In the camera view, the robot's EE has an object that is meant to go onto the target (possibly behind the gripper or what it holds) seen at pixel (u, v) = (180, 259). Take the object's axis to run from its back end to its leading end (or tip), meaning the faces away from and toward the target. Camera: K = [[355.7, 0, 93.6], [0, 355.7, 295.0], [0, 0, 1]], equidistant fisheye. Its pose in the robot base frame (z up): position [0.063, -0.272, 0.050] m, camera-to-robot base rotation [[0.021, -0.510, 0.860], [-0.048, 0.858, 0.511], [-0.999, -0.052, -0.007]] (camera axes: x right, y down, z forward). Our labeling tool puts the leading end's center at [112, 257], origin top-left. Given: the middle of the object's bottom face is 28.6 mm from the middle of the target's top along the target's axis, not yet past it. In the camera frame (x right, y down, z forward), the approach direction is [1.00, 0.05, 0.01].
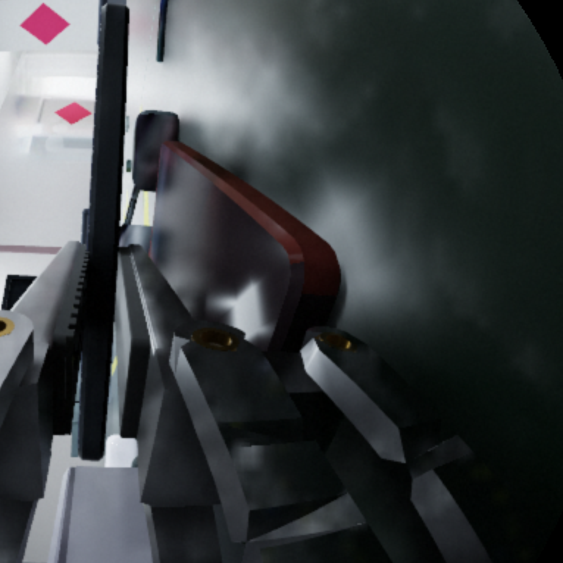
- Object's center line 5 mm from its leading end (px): [100, 256]
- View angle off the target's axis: 76.0°
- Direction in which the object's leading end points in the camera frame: [1.00, 0.06, -0.01]
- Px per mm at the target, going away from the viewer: 0.6
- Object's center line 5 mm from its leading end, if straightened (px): [100, 256]
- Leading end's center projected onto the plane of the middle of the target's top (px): [178, 261]
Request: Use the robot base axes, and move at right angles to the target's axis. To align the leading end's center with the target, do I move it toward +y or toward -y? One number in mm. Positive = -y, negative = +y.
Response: 2.3
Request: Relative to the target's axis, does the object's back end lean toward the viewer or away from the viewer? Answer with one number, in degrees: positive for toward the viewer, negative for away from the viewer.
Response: -1.2
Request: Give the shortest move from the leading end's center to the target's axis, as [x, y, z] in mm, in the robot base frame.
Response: [-3.0, -2.3, 0.0]
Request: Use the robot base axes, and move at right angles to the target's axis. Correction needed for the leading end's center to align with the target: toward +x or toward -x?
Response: -x
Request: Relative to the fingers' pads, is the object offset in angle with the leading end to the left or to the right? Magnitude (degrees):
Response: 89.9° right
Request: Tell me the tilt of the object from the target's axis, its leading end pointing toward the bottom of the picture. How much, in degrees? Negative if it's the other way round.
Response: 0.1
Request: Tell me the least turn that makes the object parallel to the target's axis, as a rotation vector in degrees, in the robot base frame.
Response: [0, -1, 0]
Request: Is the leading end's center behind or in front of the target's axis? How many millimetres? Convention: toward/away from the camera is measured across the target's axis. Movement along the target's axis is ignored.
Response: Can't tell exactly from this view: probably between 0.0 mm and 11.0 mm behind. A closer look or another angle would help.
